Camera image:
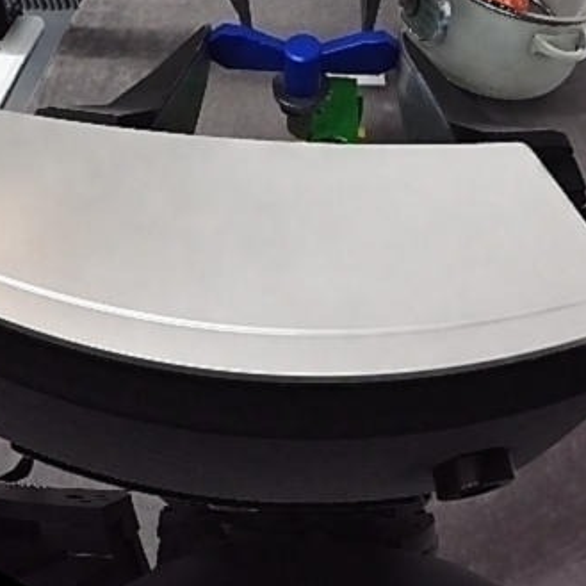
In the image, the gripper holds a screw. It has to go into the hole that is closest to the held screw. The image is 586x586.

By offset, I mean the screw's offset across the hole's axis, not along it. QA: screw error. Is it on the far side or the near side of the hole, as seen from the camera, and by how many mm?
Far side, 2 mm
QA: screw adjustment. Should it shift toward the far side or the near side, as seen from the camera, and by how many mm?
Near side, 2 mm
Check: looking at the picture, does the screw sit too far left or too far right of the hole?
Too far left
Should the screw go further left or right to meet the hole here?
right
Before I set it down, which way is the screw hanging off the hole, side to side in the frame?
Left
